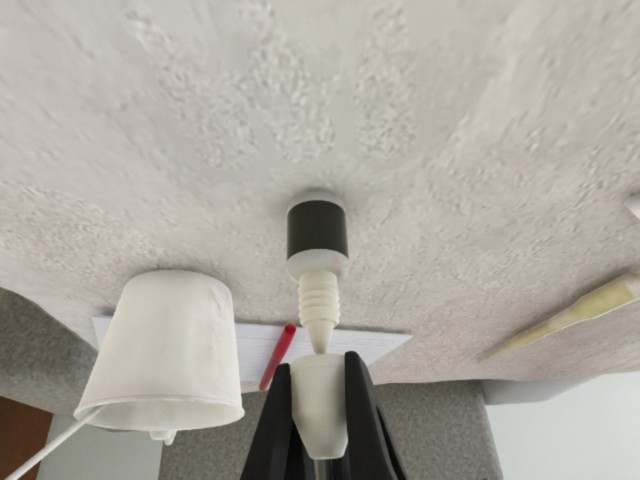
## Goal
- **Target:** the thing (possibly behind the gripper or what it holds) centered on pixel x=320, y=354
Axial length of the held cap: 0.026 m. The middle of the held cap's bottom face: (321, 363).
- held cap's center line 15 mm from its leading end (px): (324, 415)
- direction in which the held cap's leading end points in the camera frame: [-0.05, -0.85, 0.53]
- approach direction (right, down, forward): [-0.06, -0.84, 0.54]
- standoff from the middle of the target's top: 3.2 mm
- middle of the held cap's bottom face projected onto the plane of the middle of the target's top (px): (321, 352)
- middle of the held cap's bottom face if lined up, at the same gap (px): (321, 364)
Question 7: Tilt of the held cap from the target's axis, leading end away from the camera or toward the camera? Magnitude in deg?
toward, 1 degree
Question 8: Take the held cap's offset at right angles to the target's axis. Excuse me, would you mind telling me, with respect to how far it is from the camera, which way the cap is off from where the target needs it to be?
Too near the camera
